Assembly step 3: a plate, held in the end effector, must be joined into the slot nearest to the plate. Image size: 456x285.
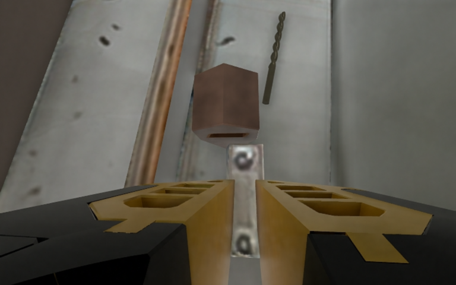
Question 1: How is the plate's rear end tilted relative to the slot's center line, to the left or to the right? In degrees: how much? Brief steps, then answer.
Leading end at [244, 144]
30 mm back along its center line: [244, 214]
If it were straight, that would be at [244, 214]
The difference has a component of 0.2 px to the left
At about 2.41 px/mm, that's 0.2 / 2.41 = 0.1 mm
Its rear end leans asin(0.1 / 30) = 0° that way
=> 0°

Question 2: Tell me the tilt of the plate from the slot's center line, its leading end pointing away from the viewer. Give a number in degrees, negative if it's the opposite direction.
1

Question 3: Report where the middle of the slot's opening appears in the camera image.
[226, 135]

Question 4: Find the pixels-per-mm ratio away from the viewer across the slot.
0.5

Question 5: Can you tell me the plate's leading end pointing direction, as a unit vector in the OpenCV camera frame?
[0.01, -0.97, 0.24]

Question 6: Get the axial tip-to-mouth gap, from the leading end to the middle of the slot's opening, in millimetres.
5.0

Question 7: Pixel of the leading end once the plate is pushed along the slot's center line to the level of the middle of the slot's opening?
[244, 133]
